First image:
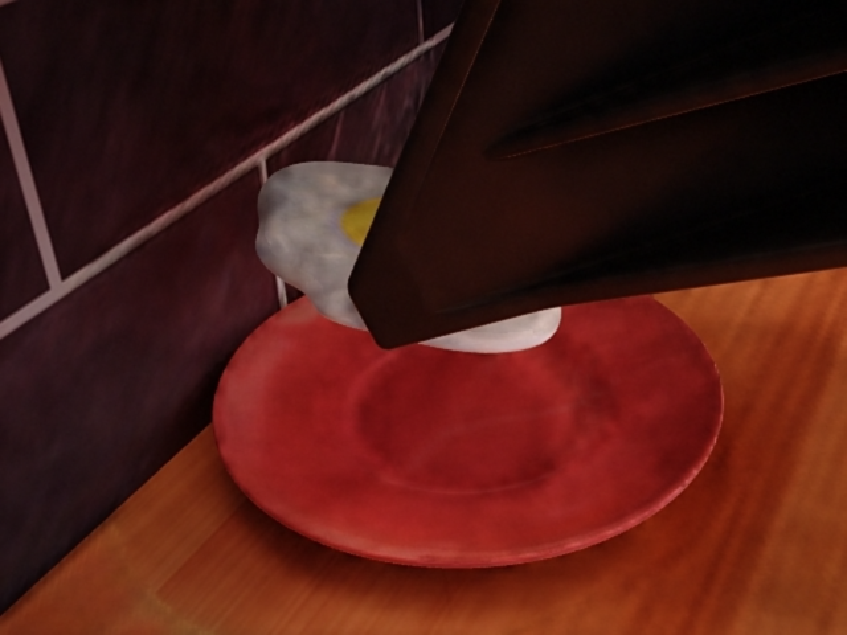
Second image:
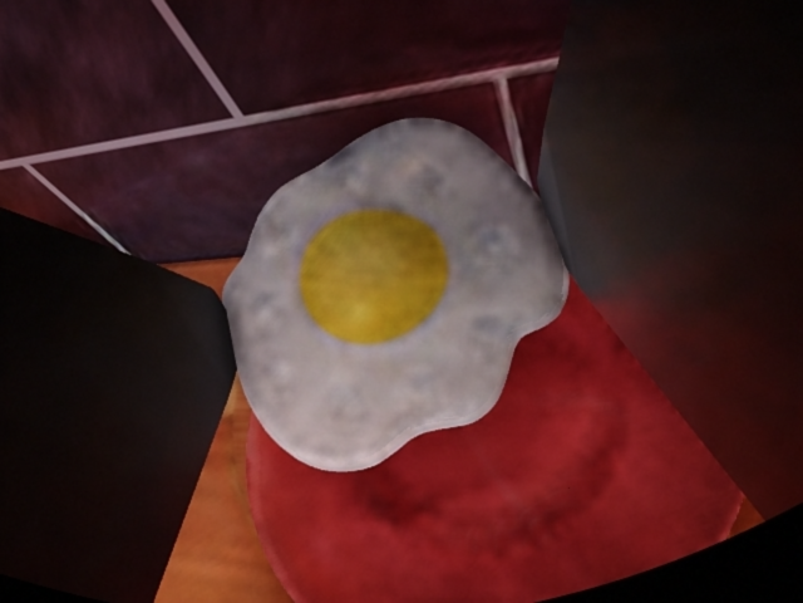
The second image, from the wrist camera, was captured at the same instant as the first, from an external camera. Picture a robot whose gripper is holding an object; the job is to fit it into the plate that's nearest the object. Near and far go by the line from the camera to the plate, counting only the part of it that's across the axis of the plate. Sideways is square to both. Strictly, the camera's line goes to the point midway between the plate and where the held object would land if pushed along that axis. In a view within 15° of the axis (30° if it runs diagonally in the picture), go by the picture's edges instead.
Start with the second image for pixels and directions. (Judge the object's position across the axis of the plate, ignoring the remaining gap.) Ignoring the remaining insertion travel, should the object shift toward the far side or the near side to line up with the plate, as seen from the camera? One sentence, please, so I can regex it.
It should shift toward the near side.
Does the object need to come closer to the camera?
Yes.
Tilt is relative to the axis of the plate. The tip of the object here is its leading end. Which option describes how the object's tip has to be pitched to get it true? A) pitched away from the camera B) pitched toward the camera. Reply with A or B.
B
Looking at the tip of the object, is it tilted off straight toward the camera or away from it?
Away
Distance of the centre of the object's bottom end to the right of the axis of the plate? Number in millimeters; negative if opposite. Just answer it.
-3.9
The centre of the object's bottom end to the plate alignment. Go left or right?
Right
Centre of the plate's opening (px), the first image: [468, 376]
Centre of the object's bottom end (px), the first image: [402, 262]
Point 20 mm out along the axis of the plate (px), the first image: [463, 285]
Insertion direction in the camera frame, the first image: [0.06, 0.84, 0.53]
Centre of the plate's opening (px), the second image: [475, 394]
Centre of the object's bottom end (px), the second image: [384, 286]
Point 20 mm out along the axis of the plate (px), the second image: [446, 345]
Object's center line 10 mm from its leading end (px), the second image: [369, 264]
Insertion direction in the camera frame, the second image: [0.33, 0.53, 0.78]
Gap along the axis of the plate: 28.4 mm
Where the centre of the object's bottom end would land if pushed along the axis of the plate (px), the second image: [433, 364]
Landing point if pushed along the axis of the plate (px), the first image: [414, 394]
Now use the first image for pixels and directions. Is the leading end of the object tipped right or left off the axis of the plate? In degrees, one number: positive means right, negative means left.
-17
